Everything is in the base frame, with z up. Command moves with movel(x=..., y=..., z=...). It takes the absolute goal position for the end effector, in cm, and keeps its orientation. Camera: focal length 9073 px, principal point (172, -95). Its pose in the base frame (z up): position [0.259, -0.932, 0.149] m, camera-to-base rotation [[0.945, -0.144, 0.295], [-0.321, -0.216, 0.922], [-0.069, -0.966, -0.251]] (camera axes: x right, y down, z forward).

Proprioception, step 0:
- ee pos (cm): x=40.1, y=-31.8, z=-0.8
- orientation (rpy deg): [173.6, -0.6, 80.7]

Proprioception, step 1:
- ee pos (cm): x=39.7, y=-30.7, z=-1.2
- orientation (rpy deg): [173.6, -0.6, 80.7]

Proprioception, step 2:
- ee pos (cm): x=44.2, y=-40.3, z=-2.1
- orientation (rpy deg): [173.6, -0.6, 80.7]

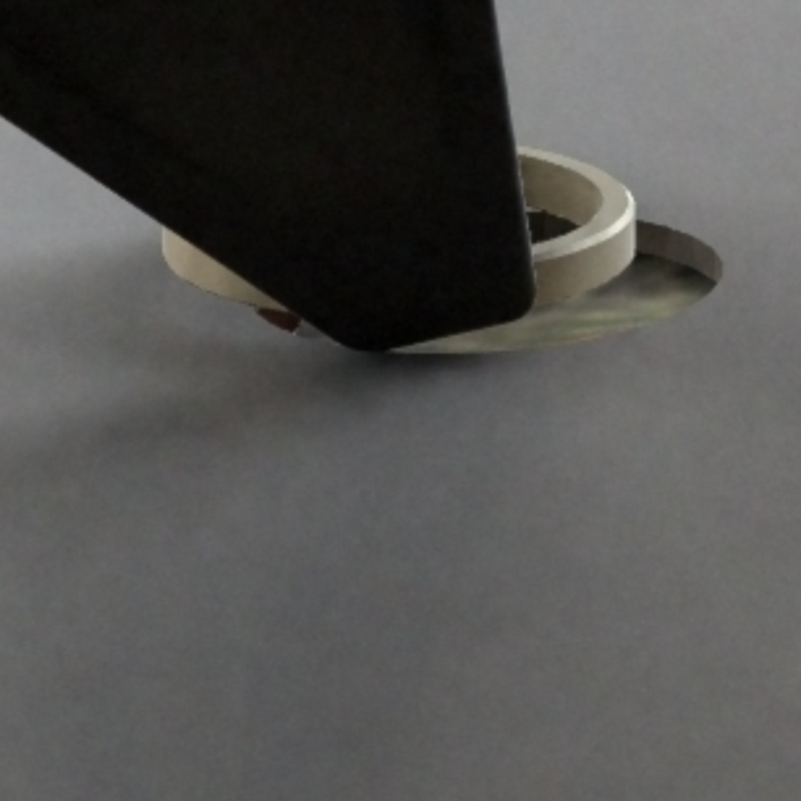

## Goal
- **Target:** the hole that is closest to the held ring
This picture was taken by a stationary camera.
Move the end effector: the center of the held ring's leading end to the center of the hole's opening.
movel(x=44.6, y=-40.7, z=-2.3)
